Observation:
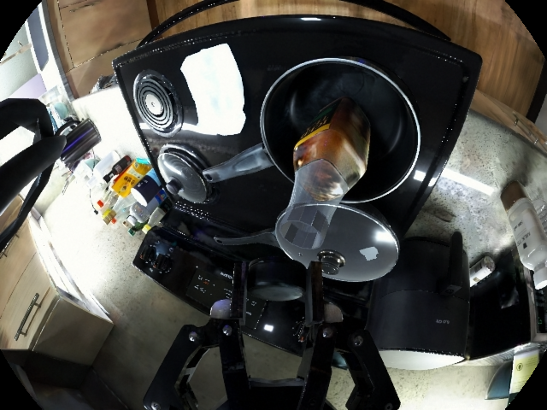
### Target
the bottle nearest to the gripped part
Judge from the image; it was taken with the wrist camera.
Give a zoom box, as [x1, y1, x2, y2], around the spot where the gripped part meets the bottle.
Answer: [250, 190, 370, 310]
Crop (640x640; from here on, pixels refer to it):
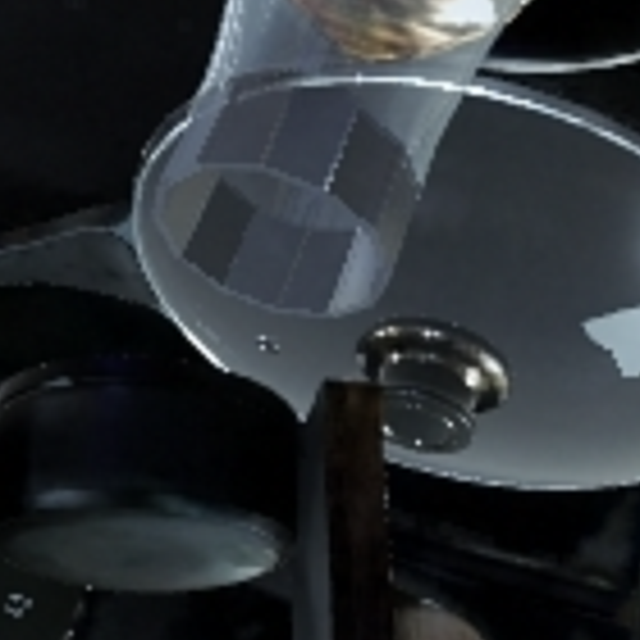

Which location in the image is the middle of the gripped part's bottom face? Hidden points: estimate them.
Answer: [146, 415]

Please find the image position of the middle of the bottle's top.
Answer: [268, 244]

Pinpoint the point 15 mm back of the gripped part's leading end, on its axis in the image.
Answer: [141, 522]

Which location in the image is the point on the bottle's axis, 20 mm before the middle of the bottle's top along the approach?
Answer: [216, 366]

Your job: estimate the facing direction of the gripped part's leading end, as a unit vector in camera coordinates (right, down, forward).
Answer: [0.05, -0.75, 0.66]

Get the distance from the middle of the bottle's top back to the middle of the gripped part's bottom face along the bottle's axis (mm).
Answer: 27 mm

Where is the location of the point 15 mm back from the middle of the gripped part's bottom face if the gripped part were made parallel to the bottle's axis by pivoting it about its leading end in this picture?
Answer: [99, 514]

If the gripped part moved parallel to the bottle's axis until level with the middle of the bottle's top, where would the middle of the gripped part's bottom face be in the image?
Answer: [221, 252]

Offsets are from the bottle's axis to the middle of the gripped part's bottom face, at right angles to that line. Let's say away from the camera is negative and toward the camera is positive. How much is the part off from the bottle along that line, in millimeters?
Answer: -7 mm

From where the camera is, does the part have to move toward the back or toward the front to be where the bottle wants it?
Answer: front

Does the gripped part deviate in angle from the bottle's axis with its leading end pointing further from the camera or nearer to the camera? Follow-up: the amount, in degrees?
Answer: Further, 4°

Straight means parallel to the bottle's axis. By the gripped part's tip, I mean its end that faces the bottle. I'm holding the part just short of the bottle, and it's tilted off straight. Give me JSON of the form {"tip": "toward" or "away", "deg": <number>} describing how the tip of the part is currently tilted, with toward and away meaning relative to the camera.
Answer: {"tip": "away", "deg": 4}

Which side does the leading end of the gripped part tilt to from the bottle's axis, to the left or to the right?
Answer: Left
